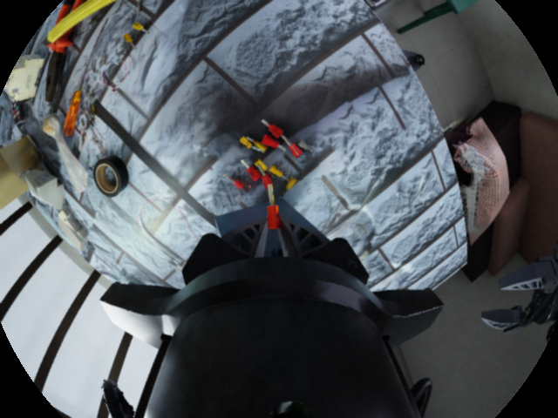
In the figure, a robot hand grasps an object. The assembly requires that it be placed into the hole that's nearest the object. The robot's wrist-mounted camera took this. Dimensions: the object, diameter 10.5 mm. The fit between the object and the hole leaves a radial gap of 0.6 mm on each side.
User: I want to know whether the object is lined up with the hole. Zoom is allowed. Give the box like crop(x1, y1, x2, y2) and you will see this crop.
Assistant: crop(190, 150, 320, 280)
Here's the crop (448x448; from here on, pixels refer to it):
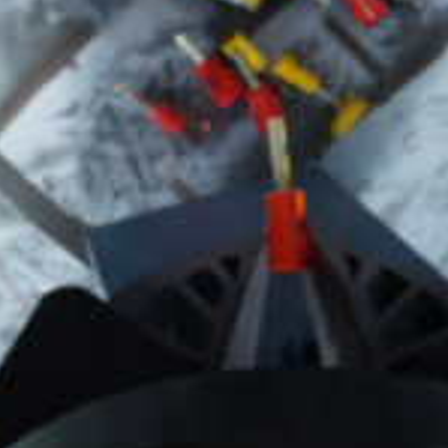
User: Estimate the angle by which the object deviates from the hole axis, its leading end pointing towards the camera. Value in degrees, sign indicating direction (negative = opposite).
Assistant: 24
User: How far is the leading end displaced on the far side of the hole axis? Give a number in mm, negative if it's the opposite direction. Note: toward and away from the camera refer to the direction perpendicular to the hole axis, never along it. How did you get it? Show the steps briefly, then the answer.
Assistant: Leading end at (291, 266), hole at (301, 354)
Gap along the axis ≈ 28.2 mm
Pushed straight in, it lands at (302, 361)
Its miss has a component of 7.7 px nearer to the camera
Scale that way ≈ 2.73 px/mm
Offset = 7.7 / 2.73 = 2.8 mm
So: -2.8
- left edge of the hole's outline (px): (277, 356)
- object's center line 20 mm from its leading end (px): (283, 175)
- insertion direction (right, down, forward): [0.08, 0.87, 0.49]
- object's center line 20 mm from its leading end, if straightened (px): (283, 186)
